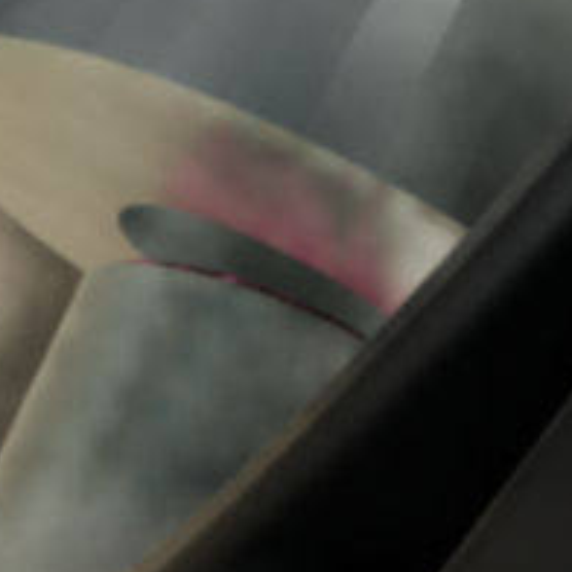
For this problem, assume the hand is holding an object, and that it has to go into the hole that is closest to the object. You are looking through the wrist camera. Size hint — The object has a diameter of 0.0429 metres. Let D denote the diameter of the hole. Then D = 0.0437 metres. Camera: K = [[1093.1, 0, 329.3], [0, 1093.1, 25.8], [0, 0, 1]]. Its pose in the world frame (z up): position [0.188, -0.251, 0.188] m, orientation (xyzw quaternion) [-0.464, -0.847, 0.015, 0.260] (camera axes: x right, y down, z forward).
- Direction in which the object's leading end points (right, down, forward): [0.31, -0.79, 0.52]
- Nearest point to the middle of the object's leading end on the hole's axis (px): (255, 341)
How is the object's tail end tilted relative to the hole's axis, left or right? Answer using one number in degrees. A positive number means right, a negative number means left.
7
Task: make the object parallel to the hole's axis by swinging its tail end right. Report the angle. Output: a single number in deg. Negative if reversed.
-7
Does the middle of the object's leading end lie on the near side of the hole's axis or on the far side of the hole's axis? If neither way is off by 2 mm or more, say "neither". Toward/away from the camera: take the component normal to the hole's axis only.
neither
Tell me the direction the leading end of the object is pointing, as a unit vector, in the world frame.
[-0.99, -0.09, -0.11]
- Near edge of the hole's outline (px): (298, 259)
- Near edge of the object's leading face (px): (278, 287)
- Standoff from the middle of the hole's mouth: 5.1 mm
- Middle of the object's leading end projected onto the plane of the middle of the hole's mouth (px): (273, 301)
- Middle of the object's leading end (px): (254, 339)
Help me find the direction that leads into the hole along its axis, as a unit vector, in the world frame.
[-1.00, 0.00, 0.00]
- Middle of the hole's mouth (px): (275, 303)
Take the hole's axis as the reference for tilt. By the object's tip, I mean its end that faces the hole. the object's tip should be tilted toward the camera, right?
yes
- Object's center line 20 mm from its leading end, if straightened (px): (170, 503)
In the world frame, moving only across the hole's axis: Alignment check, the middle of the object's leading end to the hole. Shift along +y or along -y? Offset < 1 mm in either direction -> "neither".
neither
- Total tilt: 8 degrees
